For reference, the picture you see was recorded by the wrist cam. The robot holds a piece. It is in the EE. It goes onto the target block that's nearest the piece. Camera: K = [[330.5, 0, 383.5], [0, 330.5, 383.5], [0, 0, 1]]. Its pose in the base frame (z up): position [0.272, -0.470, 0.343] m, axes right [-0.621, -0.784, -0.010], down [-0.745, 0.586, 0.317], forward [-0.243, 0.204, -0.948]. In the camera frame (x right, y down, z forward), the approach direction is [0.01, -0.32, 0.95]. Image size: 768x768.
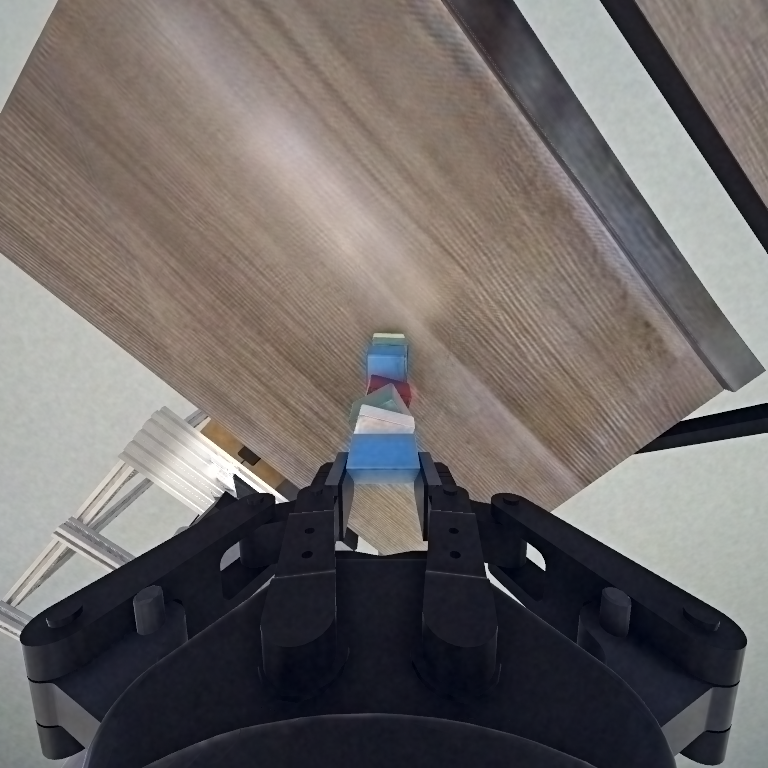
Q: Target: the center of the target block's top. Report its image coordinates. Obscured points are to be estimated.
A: [380, 444]
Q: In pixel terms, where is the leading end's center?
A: [384, 457]
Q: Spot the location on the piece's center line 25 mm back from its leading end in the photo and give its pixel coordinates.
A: [383, 490]
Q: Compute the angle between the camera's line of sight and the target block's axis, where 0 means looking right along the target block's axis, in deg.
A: 29 degrees
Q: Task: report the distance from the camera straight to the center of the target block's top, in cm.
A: 18.2 cm
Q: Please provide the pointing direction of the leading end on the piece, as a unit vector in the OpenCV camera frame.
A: [0.01, -0.34, 0.94]
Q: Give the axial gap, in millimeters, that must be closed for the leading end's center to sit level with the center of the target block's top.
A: 17.4 mm
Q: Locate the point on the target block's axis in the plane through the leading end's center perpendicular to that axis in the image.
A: [379, 461]
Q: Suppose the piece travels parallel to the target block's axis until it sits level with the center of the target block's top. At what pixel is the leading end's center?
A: [384, 440]
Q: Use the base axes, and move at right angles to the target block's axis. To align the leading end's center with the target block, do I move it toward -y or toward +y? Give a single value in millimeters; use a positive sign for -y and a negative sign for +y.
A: -2.9
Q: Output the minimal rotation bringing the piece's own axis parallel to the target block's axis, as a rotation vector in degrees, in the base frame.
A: [1, 1, 0]
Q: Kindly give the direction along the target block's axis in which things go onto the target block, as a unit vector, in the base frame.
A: [0.00, 0.00, -1.00]
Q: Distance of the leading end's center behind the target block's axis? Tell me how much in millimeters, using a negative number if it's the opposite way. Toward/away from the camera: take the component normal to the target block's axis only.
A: -2.2
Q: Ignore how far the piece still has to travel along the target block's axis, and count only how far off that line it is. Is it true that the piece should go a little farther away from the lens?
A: Yes
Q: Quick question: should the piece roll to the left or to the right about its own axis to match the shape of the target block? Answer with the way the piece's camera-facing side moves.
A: Right
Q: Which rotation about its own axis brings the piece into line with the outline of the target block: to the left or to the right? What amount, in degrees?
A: Right, 16 degrees
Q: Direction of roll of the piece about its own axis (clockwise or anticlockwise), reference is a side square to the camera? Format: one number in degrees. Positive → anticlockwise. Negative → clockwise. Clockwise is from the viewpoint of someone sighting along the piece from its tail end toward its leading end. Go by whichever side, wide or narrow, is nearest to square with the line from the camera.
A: 1
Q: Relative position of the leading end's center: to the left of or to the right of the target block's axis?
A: Right
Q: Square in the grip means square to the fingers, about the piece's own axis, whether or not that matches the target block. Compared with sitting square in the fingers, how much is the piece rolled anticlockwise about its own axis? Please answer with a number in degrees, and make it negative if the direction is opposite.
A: 0
